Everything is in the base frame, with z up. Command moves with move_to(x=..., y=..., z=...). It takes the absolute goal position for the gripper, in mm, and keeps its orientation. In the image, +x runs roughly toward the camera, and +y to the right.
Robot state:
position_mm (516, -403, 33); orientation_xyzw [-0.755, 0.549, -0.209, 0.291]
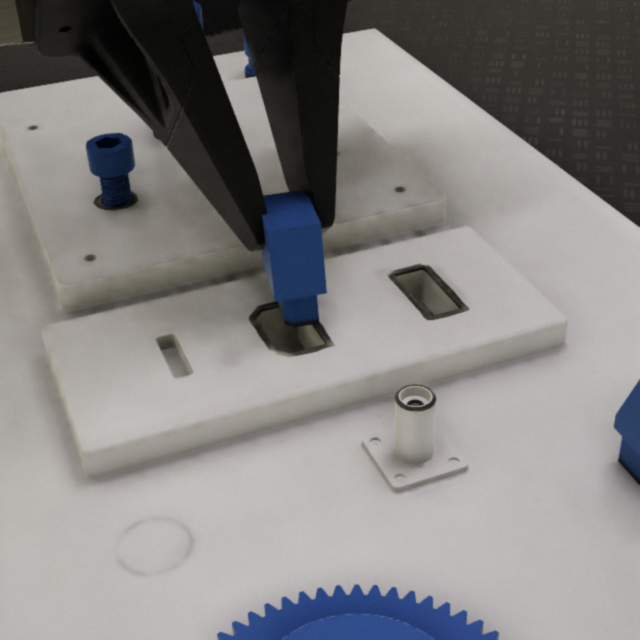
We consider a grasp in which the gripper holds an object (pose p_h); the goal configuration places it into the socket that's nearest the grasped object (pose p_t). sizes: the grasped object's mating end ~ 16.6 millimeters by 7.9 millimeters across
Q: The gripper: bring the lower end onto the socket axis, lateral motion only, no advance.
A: move_to(x=520, y=-405, z=33)
